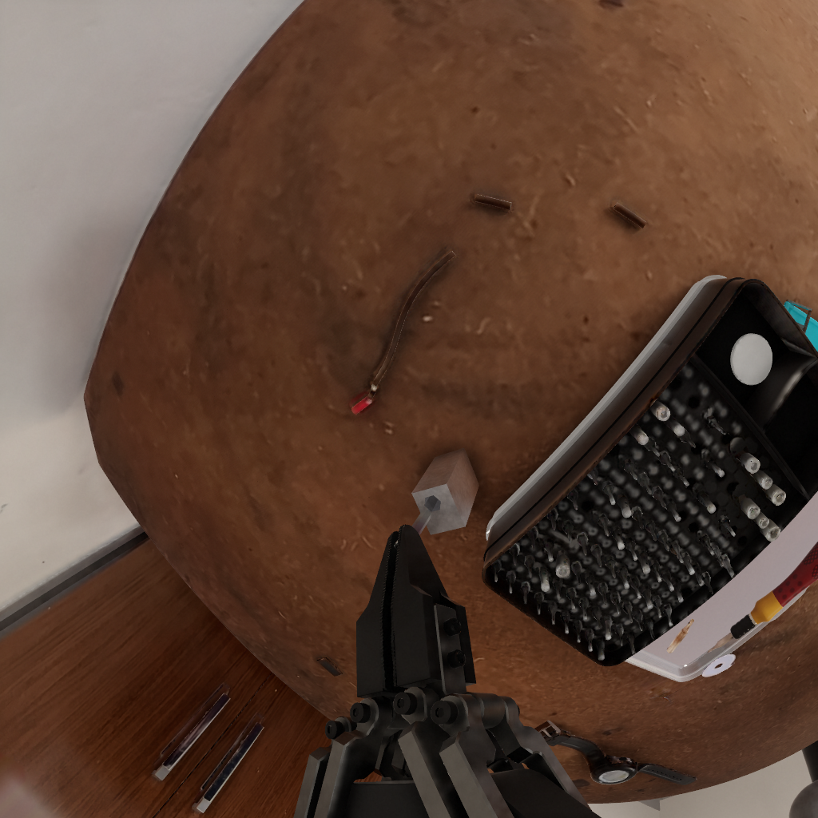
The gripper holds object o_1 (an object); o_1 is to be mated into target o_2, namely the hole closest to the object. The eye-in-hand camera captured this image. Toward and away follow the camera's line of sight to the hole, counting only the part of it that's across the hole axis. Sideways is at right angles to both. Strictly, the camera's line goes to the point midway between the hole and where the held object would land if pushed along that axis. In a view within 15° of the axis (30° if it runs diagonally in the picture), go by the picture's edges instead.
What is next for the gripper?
Swing the object's rear end 3° right, pivoting on its leading end. Shift the object 4 mm to the near side. Then push it straight in.
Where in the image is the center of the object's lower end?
(426, 514)
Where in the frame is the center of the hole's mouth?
(432, 503)
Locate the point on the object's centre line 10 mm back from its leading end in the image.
(418, 525)
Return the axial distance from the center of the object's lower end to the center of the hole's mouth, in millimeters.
3
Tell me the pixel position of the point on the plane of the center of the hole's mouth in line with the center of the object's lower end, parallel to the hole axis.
(428, 510)
